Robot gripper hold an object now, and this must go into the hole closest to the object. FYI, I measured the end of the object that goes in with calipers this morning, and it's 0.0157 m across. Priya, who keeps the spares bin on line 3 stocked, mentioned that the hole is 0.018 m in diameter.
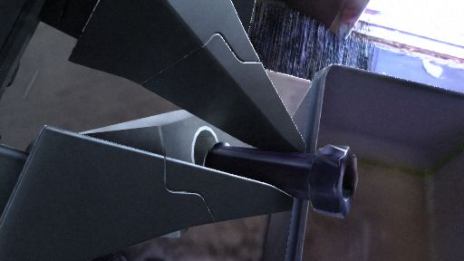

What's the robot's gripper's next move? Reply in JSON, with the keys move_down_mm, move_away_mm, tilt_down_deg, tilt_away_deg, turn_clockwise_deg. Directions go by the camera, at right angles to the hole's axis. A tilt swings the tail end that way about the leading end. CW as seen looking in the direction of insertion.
{"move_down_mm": -3.3, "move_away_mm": -1.8, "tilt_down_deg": -8, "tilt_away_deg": 12, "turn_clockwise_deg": 0}
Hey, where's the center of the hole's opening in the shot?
(207, 155)
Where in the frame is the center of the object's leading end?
(217, 163)
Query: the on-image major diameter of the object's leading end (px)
44 px
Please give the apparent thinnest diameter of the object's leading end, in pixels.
28 px
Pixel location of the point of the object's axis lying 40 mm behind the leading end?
(326, 179)
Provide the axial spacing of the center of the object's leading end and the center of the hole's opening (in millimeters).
3 mm
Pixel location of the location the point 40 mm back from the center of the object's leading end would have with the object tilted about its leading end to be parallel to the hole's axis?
(333, 158)
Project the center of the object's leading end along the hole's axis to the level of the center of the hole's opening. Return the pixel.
(210, 164)
